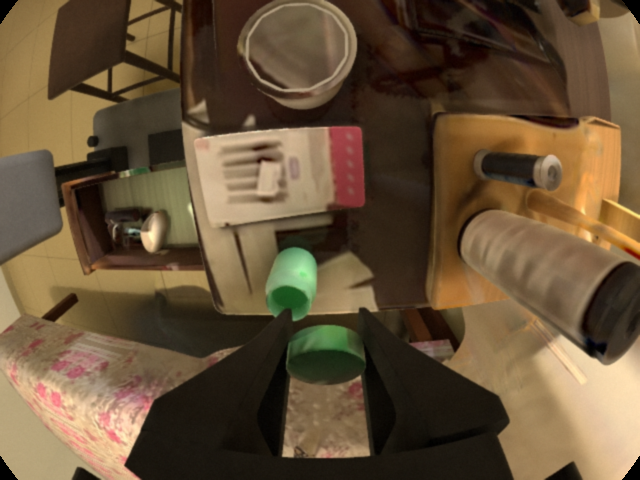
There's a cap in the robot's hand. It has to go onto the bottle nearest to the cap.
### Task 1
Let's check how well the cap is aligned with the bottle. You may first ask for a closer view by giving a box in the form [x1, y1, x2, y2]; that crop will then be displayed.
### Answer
[210, 220, 430, 440]
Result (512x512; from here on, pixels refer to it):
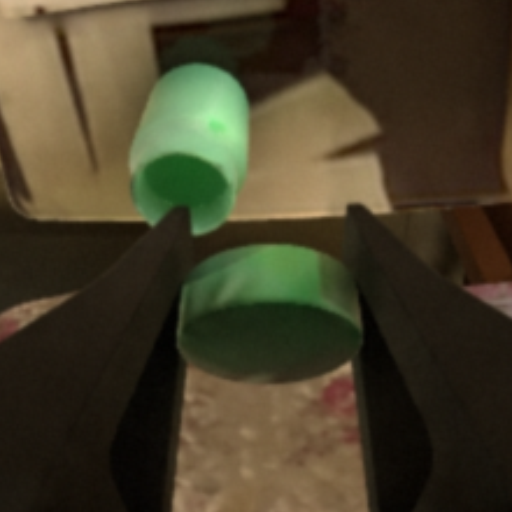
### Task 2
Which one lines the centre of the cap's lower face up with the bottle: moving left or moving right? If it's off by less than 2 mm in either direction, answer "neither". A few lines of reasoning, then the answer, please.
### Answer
Leading end at [269, 293], bottle at [182, 195]
Gap along the axis ≈ 41.2 mm
Pushed straight on, it lands at [265, 168]
Its miss has a component of 81.2 px right
Scale that way ≈ 4.38 px/mm
Offset = 81.2 / 4.38 = 18.5 mm
Final answer: Left
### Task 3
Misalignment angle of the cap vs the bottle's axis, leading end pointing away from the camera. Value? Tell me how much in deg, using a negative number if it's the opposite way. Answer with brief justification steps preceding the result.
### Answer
Leading end at [269, 293]
10 mm back along its center line: [270, 344]
If it were straight, that would be at [270, 335]
The difference has a component of 10.4 px away from the camera
At about 4.18 px/mm, that's 10.4 / 4.18 = 2.5 mm
Its back end leans asin(2.5 / 10) = 14° that way, so its leading end points toward the camera
Final answer: -14
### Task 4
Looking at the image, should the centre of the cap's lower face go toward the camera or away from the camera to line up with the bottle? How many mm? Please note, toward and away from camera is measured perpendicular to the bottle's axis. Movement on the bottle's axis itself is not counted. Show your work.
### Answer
Leading end at [269, 293], bottle at [182, 195]
Gap along the axis ≈ 41.2 mm
Pushed straight on, it lands at [265, 168]
Its miss has a component of 34.2 px toward the camera
Scale that way ≈ 3.65 px/mm
Offset = 34.2 / 3.65 = 9.4 mm
Final answer: Away, 9.4 mm
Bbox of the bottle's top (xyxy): [129, 149, 235, 237]
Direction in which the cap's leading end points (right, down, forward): [0.00, -0.57, 0.82]
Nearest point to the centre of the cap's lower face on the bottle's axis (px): [159, 321]
